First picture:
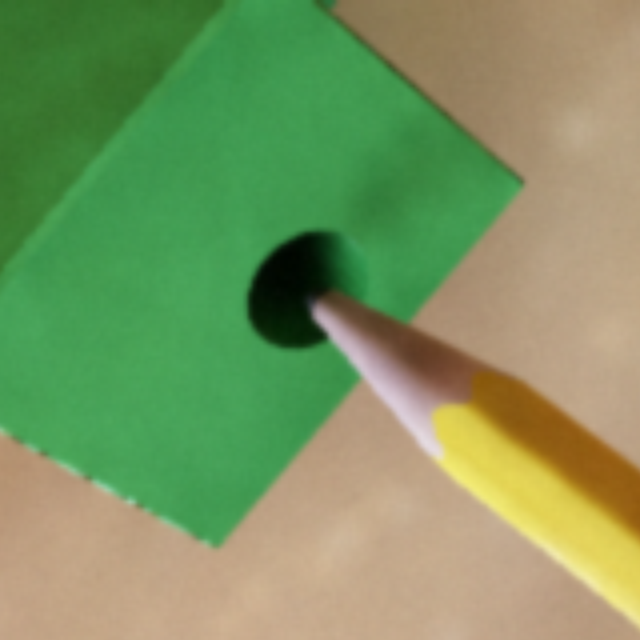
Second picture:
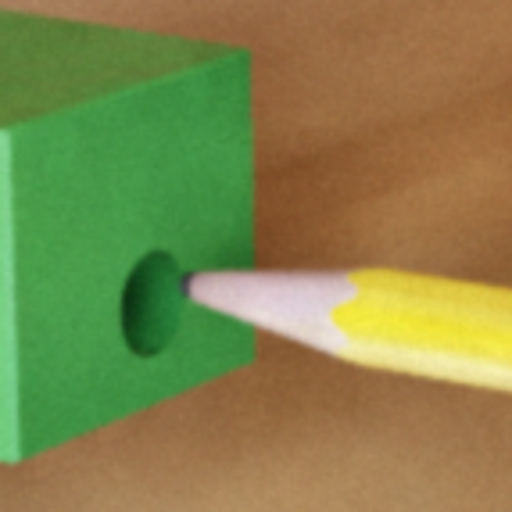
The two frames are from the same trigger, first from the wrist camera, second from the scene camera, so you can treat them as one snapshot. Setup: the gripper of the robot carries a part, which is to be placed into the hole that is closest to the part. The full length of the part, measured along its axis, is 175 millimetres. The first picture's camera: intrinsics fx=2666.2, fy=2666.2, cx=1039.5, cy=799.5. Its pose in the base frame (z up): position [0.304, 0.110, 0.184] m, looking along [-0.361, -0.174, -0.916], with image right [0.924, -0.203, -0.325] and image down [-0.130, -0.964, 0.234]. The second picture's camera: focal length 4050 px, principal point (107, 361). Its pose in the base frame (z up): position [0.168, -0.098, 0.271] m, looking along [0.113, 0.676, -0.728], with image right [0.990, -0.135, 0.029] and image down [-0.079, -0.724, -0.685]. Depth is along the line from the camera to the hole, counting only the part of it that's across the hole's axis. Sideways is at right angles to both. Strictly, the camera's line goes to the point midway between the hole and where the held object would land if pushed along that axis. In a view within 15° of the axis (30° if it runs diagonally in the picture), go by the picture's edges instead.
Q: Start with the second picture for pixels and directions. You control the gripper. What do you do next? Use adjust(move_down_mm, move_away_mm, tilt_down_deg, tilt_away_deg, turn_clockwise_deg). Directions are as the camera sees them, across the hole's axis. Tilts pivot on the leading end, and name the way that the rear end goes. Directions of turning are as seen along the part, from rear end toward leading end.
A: adjust(2.0, 0.5, 1, -4, 0)
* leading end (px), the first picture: (315, 295)
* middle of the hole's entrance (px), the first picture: (309, 290)
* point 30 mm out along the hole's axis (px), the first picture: (597, 564)
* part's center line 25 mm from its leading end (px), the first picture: (579, 504)
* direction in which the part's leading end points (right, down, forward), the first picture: [-0.71, -0.55, 0.44]
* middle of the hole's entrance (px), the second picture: (153, 303)
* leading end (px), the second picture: (181, 283)
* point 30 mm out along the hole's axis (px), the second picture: (471, 370)
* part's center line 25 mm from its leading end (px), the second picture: (459, 337)
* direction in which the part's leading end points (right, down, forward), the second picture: [-0.83, -0.17, 0.54]
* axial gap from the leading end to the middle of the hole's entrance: 3 mm
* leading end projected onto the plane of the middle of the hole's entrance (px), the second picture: (154, 277)
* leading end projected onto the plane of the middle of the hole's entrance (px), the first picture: (291, 272)
